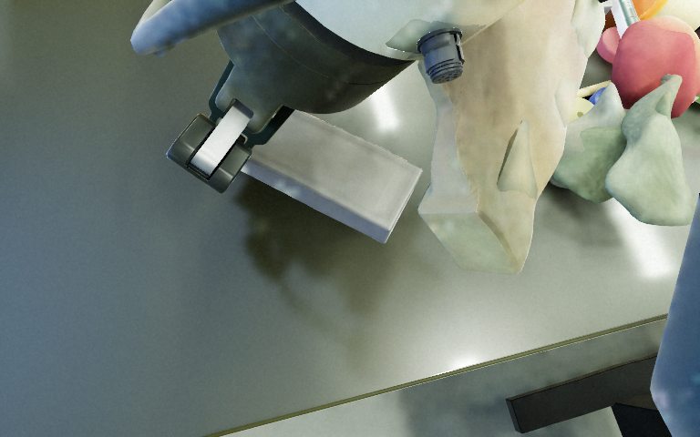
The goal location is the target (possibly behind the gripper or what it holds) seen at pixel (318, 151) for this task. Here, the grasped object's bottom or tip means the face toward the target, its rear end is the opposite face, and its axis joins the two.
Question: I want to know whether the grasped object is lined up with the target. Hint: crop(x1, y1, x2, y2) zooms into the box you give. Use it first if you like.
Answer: crop(180, 40, 510, 370)
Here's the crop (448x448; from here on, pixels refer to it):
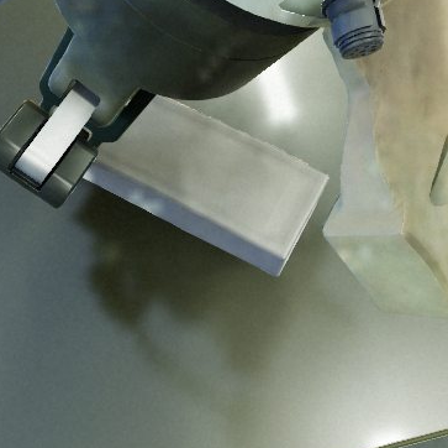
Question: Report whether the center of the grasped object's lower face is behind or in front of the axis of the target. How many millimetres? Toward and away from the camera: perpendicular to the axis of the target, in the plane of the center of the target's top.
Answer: 22.4 mm in front
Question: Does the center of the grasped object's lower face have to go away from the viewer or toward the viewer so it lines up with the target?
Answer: Away
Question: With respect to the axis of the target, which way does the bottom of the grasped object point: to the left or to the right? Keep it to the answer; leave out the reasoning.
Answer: Right
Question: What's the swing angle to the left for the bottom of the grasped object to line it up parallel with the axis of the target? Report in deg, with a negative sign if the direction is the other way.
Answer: 2
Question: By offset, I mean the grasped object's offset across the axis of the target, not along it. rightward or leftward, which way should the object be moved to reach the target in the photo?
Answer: rightward
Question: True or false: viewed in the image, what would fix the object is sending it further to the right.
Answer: True
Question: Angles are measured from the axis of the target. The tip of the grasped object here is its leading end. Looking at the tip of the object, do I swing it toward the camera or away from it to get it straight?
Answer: Away
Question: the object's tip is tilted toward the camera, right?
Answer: yes
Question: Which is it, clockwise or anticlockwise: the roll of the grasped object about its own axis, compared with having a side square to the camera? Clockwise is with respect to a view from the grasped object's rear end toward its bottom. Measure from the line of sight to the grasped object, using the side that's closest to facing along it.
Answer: Clockwise
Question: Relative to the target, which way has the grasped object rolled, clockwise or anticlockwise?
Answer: Clockwise
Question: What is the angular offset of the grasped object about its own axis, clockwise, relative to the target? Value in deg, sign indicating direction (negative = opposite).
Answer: 3
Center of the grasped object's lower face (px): (183, 180)
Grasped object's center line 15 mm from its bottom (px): (182, 165)
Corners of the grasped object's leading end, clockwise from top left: (101, 93), (318, 200), (277, 279), (49, 161)
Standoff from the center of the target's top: 11.4 mm
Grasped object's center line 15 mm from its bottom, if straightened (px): (183, 167)
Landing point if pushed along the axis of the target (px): (183, 189)
